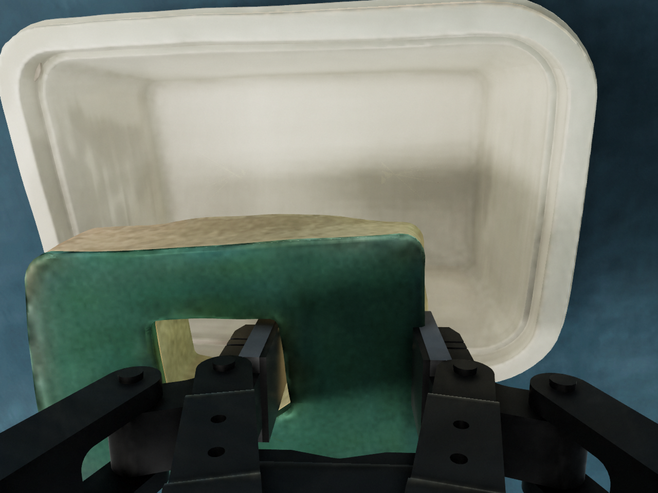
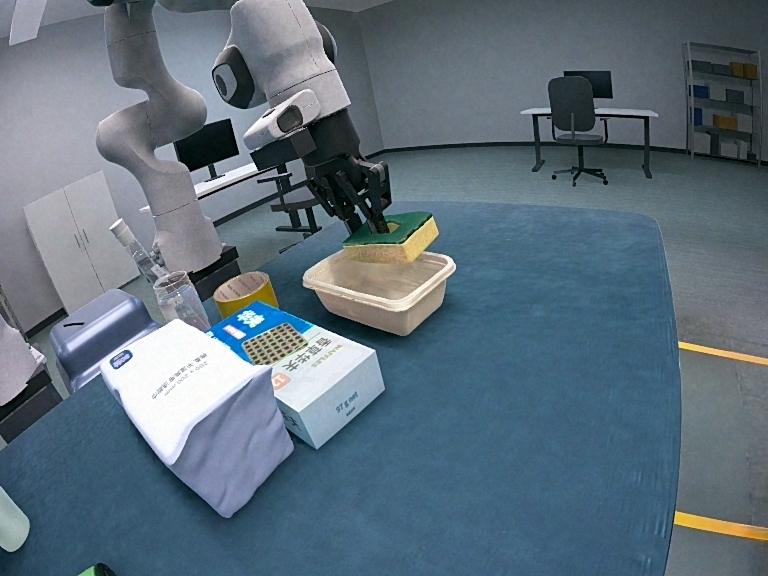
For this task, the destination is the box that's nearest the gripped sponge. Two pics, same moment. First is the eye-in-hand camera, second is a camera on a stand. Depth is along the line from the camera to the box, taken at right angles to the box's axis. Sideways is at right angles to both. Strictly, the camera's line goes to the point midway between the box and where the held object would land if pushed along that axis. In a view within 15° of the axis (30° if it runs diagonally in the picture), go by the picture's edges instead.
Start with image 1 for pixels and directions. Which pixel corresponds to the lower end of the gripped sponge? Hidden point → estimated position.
(254, 325)

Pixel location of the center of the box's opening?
(282, 220)

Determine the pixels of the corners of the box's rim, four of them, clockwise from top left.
(7, 48), (578, 28), (530, 374), (84, 348)

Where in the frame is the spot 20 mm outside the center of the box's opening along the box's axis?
(266, 243)

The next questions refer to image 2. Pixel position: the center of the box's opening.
(374, 268)

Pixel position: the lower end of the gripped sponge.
(391, 247)

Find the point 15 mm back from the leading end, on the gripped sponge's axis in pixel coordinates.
(387, 237)

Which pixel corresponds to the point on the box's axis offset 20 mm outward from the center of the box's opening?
(371, 254)

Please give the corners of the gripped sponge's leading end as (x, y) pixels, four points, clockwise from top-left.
(345, 261), (377, 232), (441, 232), (409, 266)

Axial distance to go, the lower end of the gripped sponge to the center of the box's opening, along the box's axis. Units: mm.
17.0 mm

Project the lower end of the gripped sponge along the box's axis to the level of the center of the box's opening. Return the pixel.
(393, 259)

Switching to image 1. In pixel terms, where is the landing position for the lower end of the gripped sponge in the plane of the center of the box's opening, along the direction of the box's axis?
(267, 300)

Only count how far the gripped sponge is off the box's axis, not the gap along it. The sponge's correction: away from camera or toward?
Toward the camera.

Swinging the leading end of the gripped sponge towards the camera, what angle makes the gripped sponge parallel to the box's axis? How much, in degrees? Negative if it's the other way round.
12

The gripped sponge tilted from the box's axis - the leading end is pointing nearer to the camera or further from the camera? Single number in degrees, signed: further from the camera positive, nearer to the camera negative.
12
